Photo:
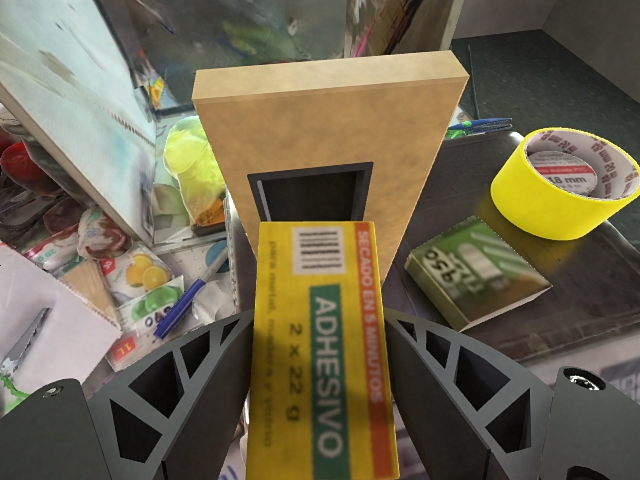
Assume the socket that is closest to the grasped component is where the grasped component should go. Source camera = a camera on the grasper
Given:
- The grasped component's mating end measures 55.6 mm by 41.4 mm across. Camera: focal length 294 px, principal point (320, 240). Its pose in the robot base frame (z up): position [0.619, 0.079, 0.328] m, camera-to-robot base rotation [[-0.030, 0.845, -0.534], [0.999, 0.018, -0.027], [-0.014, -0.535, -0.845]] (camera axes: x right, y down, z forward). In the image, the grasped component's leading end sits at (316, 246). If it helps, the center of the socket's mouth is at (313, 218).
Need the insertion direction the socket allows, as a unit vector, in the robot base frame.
[-0.99, -0.16, 0.00]
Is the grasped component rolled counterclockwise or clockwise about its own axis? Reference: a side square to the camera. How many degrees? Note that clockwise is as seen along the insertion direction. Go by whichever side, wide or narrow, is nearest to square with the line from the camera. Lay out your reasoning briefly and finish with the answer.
Across its leading end, its midline runs from (270, 248) to (361, 245)
Square to the camera, that would run from (270, 248) to (361, 244)
So it's rolled about 1° clockwise
Final answer: clockwise, 1 degree
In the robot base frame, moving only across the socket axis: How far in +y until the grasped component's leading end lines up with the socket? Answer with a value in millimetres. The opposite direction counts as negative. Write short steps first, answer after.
Move right ≈ 0.7 mm, along [-0.16, 0.99, 0.05]
Move away from the camera ≈ -2.2 mm, along [-0.01, 0.05, -1.00]
y: 0.7 × 0.99 + -2.2 × 0.05 = 0.6 mm
Final answer: 0.6
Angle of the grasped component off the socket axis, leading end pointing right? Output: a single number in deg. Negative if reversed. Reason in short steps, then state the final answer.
Leading end at (316, 246)
50 mm back along its center line: (320, 368)
If it were straight, that would be at (332, 365)
The difference has a component of 12.9 px left
At about 2.7 px/mm, that's 12.9 / 2.7 = 4.8 mm
Its back end leans asin(4.8 / 50) = 6° that way, so its leading end points right
Final answer: 6
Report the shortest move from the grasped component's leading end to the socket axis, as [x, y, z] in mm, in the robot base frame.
[-0.1, 0.6, 2.2]
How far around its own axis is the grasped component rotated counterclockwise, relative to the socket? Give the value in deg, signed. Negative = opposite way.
-1
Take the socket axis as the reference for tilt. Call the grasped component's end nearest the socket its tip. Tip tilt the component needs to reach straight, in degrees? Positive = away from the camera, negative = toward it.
+10°
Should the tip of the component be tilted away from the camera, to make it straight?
Yes
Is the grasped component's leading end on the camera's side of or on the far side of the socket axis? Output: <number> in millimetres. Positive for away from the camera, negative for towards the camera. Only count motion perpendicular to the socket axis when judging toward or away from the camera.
2.2
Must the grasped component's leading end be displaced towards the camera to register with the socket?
yes
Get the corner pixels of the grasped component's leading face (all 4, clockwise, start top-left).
(259, 220), (373, 217), (353, 263), (277, 266)
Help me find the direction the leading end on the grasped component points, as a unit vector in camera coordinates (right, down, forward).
[-0.04, -0.93, 0.37]
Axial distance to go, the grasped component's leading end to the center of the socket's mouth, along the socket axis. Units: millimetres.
13.9 mm
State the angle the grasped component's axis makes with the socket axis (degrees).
12 degrees
